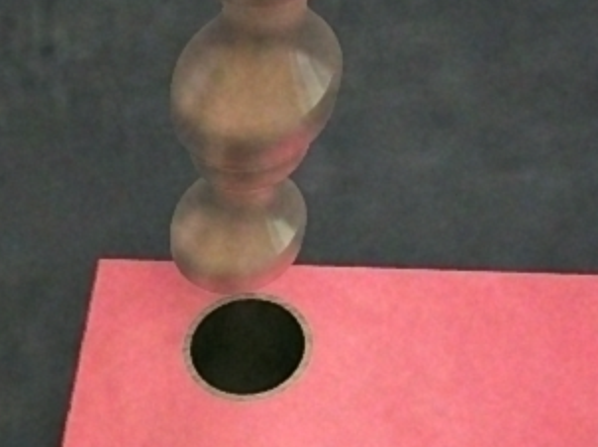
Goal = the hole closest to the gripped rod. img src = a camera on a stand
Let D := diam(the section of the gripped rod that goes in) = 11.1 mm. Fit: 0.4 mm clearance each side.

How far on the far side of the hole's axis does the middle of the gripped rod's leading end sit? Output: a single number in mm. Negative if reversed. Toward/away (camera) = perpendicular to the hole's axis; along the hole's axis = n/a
-1.3

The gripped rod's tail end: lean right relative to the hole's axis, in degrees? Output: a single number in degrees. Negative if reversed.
+1

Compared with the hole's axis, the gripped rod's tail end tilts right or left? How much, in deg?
right, 1°

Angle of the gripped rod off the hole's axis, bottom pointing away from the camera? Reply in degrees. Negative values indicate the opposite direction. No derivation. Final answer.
-1
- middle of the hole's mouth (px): (246, 346)
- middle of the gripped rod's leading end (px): (234, 245)
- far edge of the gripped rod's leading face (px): (242, 192)
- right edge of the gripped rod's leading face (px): (300, 246)
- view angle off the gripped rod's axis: 34°
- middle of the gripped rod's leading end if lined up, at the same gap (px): (266, 232)
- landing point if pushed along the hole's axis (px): (221, 355)
